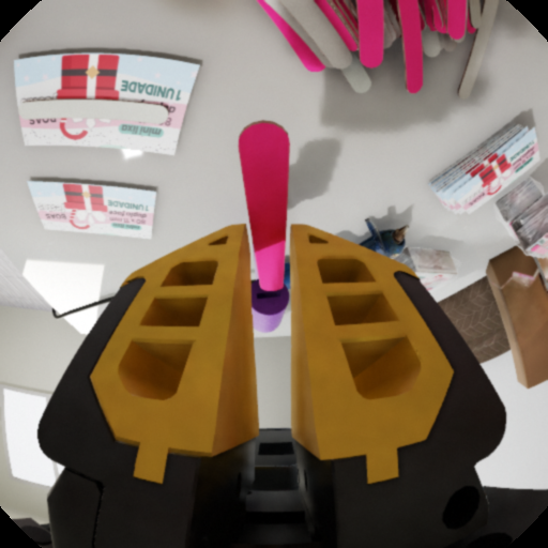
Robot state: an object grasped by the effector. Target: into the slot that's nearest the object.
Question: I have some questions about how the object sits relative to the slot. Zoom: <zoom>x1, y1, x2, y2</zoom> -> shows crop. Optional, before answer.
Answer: <zoom>220, 230, 330, 340</zoom>
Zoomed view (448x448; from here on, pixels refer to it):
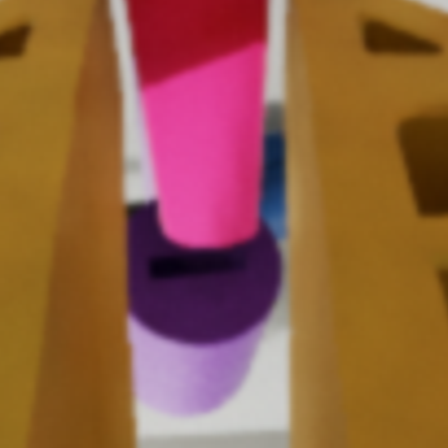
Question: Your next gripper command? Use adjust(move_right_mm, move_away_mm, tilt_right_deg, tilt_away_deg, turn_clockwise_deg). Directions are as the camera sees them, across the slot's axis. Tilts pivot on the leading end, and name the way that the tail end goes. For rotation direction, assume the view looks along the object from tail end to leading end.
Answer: adjust(-1.1, 1.5, 5, 2, -6)
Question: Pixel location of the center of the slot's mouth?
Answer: [197, 264]
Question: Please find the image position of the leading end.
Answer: [211, 242]
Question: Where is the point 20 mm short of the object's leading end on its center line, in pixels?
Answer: [206, 163]
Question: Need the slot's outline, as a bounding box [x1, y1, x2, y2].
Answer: [148, 248, 247, 279]
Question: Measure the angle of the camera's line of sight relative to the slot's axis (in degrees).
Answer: 22
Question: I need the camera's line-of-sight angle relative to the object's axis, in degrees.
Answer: 22
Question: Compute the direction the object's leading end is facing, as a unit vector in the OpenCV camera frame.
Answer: [0.01, 0.43, 0.90]
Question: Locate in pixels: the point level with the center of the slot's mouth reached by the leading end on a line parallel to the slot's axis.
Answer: [204, 277]
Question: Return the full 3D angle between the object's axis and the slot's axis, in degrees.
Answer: 5
